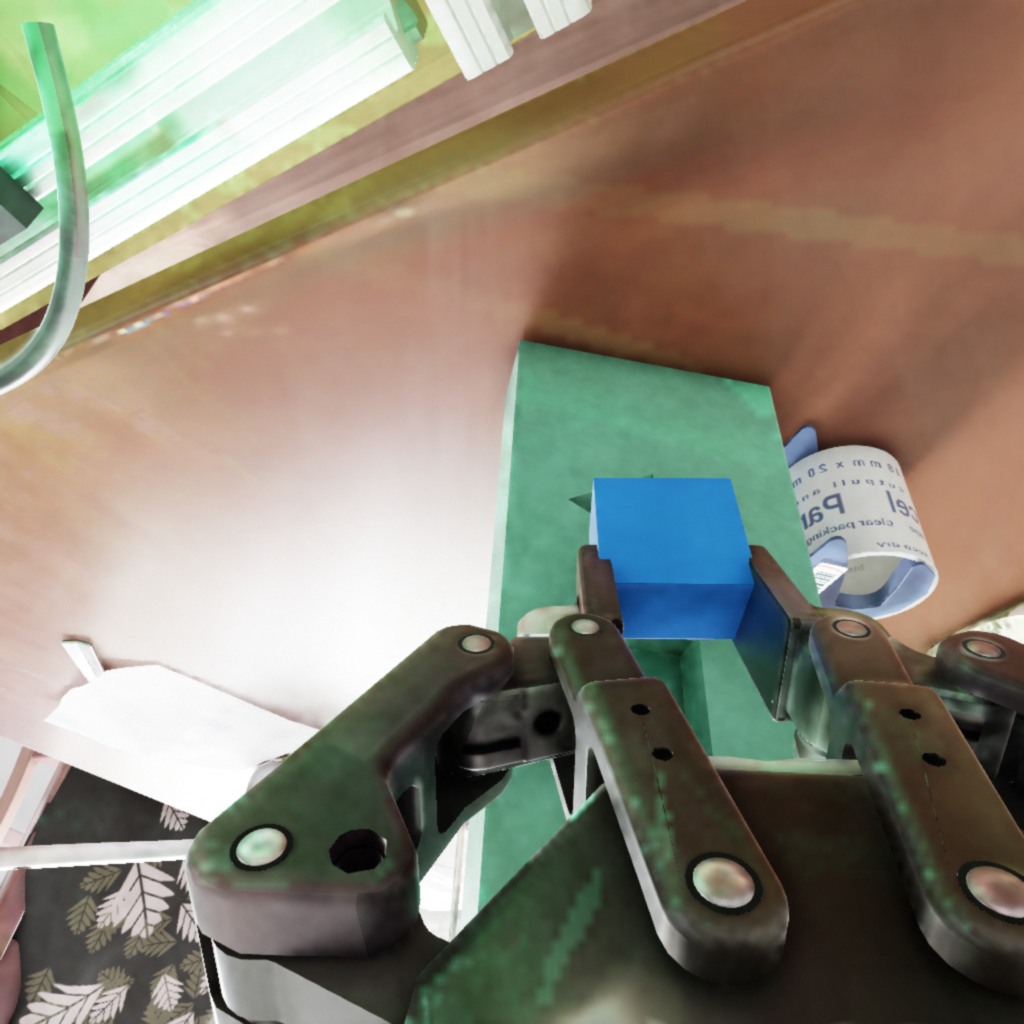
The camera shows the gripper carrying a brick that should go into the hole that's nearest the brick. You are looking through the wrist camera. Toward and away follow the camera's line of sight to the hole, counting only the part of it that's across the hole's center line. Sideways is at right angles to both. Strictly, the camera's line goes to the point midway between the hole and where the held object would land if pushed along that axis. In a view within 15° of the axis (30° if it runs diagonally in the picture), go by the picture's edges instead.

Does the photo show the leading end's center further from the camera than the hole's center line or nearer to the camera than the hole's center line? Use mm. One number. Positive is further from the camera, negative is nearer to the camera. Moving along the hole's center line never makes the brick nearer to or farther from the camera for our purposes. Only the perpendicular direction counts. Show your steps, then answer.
Leading end at (657, 595), hole at (636, 685)
Gap along the axis ≈ 22.6 mm
Pushed straight in, it lands at (628, 638)
Its miss has a component of 32.8 px further from the camera
Scale that way ≈ 3.24 px/mm
Offset = 32.8 / 3.24 = 10.1 mm
So: 10.1
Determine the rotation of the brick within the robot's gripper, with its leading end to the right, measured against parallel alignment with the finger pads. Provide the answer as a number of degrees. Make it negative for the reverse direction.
1
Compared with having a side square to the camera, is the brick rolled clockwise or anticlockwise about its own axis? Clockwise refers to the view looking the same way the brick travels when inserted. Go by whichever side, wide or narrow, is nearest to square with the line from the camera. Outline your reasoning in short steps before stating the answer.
Across its leading end, its midline runs from (599, 594) to (714, 595)
Square to the camera, that would run from (600, 583) to (715, 607)
So it's rolled about 15° anticlockwise
So: anticlockwise
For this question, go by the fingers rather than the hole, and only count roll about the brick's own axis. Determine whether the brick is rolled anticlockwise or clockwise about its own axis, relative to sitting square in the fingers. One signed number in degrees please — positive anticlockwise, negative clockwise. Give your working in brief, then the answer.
Across its leading end, its midline runs from (599, 594) to (714, 595)
Square in the fingers, that would run from (599, 594) to (714, 595)
So it's rolled about 0°
So: 0
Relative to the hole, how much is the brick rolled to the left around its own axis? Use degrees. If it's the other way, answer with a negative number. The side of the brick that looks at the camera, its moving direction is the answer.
-1
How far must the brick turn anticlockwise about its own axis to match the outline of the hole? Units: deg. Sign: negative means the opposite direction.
-1
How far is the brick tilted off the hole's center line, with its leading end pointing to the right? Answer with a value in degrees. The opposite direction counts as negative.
14
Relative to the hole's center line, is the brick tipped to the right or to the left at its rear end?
left
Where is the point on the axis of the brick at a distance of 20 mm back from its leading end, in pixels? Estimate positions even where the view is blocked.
(668, 538)
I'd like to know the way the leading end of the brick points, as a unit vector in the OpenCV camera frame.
[0.02, 0.71, 0.71]
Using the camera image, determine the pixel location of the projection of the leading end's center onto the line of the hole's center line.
(668, 645)
